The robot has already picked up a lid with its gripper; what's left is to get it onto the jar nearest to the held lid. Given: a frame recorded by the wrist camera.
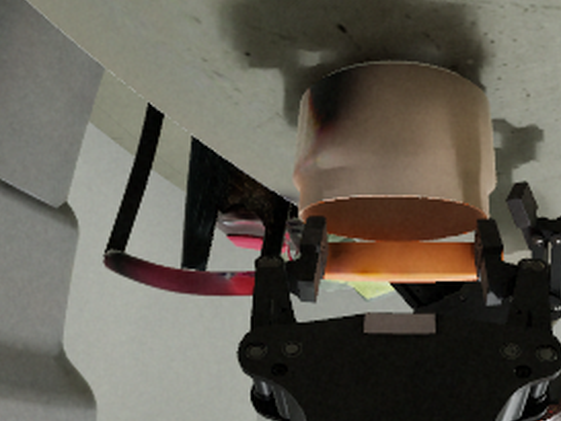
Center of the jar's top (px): (393, 222)
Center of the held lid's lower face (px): (402, 250)
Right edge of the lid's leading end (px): (501, 247)
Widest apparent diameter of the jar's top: 191 px
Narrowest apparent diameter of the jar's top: 47 px
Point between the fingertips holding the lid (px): (401, 240)
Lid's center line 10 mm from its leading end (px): (402, 271)
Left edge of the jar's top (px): (298, 218)
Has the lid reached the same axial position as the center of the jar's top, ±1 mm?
No
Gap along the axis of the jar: 10.2 mm
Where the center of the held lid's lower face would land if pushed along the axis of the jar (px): (403, 229)
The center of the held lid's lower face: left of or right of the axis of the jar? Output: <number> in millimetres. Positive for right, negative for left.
4.2
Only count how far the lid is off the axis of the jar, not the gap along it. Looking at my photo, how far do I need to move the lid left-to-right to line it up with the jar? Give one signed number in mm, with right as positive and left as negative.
-4.2 mm
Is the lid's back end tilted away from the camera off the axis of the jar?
Yes
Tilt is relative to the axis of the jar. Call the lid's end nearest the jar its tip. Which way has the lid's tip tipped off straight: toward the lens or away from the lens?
Toward the lens, by 6.9°.
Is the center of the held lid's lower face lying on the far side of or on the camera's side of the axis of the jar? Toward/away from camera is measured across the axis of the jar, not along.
Far side
